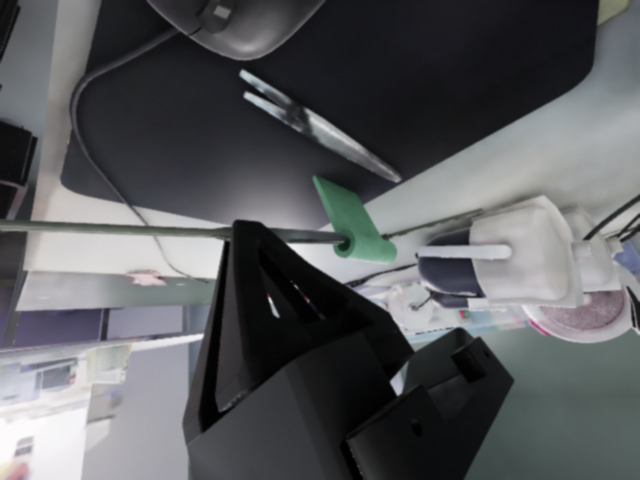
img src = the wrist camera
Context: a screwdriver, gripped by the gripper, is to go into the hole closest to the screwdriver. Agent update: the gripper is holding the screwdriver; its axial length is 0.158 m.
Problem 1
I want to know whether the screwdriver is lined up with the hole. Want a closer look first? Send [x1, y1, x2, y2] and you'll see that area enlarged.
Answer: [280, 200, 380, 300]
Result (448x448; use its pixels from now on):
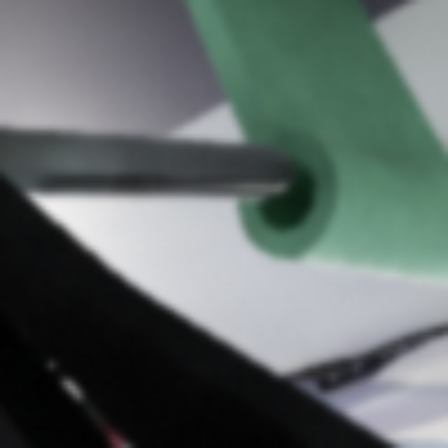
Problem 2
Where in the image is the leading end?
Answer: (281, 172)
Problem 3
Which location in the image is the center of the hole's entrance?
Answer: (286, 194)
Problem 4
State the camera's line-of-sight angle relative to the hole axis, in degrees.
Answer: 39 degrees
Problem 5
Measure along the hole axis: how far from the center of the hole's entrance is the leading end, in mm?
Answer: 1.9 mm
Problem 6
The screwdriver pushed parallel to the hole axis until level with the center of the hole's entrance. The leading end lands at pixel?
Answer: (288, 174)
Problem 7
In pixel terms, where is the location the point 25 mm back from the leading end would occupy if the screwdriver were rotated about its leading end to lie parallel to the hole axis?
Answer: (169, 146)
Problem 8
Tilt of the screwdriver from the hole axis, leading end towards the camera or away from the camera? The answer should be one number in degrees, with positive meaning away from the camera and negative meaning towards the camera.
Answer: 2
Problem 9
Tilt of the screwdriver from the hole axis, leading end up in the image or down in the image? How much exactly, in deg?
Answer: Up, 7 degrees
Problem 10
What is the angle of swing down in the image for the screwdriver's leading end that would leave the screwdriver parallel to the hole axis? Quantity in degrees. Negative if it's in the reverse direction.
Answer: 7
